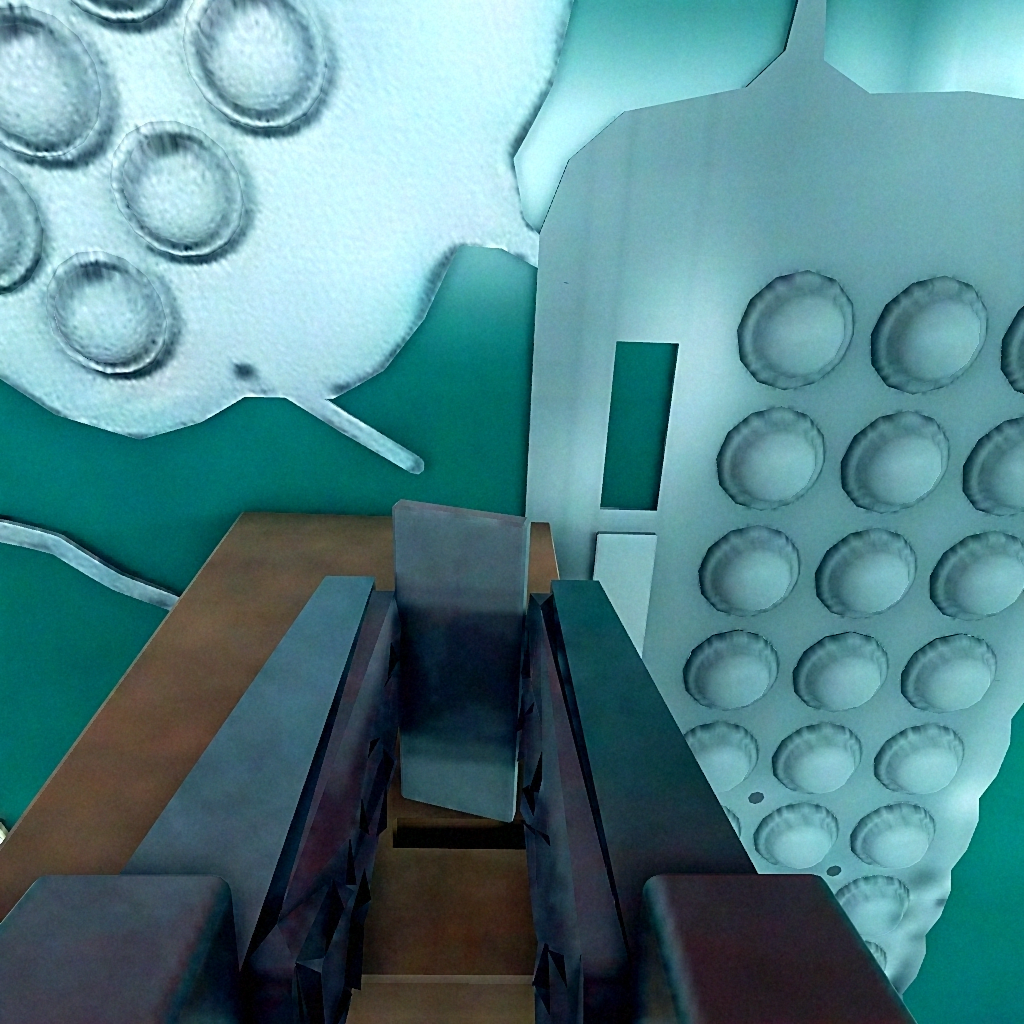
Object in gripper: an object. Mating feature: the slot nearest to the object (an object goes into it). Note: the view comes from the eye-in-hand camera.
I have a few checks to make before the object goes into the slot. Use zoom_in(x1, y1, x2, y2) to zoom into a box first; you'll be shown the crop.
zoom_in(60, 250, 670, 860)
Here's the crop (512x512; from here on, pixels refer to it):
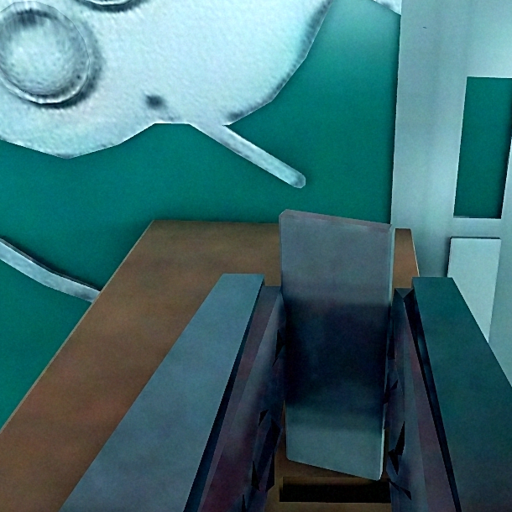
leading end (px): (334, 466)
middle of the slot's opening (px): (335, 489)
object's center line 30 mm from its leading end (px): (336, 237)
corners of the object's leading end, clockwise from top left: (291, 450), (382, 472), (379, 482), (286, 460)
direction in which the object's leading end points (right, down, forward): [-0.04, 0.91, 0.42]
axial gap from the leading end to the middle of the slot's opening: 0.26 cm
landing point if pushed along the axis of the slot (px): (333, 483)
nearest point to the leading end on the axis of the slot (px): (336, 472)
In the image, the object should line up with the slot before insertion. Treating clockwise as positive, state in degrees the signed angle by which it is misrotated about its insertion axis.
+16.5°
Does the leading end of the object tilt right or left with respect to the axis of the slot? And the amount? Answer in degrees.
right, 0.7°
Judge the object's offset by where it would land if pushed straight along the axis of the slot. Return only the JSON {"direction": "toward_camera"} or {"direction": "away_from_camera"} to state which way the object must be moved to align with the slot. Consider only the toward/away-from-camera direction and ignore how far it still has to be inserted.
{"direction": "toward_camera"}
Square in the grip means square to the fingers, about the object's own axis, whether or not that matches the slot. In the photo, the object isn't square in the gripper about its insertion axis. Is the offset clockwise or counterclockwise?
Clockwise
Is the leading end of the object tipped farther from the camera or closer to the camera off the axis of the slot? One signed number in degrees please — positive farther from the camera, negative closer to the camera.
0.6
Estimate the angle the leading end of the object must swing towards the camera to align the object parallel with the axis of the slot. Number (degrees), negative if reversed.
0.6
